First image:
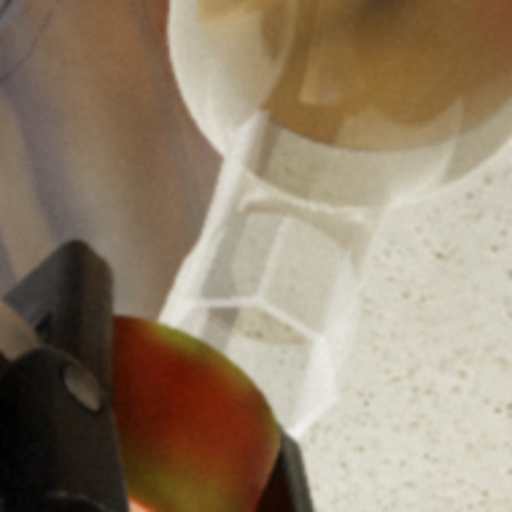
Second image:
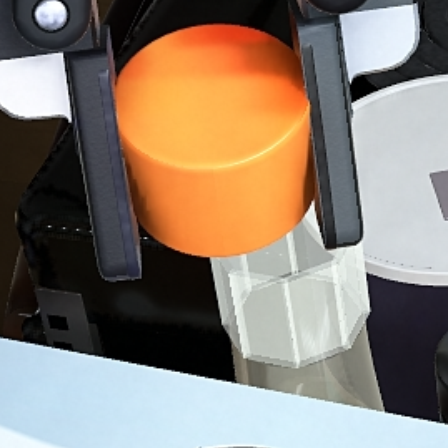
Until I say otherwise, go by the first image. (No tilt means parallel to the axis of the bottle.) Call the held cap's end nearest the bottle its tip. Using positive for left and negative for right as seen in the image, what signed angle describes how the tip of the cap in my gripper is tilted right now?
-5°
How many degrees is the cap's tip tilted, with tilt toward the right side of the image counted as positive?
5°
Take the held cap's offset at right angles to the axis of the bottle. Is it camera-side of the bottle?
Yes.
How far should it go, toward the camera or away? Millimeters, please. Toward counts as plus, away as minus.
-3.1 mm
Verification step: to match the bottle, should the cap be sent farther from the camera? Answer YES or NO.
YES
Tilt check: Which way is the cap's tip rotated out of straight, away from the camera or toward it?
The tip is rotated 11° toward the camera.
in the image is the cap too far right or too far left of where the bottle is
too far left
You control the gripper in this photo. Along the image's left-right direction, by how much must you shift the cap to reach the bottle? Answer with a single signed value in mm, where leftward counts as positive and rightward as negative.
-8.1 mm
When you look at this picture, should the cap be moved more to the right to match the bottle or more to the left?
right
